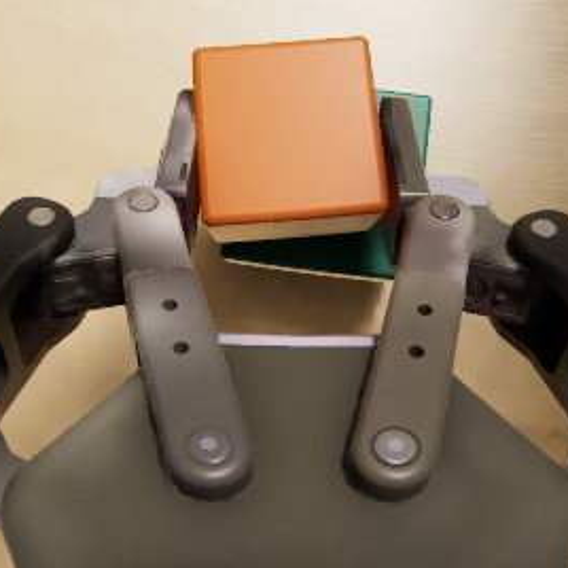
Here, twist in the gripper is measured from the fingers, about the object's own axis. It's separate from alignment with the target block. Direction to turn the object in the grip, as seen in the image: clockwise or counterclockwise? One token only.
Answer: clockwise
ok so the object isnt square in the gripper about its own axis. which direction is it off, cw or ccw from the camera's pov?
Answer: ccw
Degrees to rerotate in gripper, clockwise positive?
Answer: +6°
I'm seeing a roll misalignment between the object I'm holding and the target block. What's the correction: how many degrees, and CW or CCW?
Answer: 13° CW
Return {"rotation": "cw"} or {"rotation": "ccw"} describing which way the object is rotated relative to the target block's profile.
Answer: {"rotation": "ccw"}
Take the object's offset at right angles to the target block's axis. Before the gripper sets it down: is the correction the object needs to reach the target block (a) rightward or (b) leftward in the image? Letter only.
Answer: a
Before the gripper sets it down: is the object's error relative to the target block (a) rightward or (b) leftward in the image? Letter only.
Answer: b
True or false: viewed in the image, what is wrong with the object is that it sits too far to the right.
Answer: False
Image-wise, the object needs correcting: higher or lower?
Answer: Lower
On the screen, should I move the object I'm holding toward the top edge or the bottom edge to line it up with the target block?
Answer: bottom
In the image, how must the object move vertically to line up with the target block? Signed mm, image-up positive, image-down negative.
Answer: -2.8 mm
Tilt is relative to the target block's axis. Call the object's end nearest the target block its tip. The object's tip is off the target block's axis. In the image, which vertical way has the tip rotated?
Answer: Down
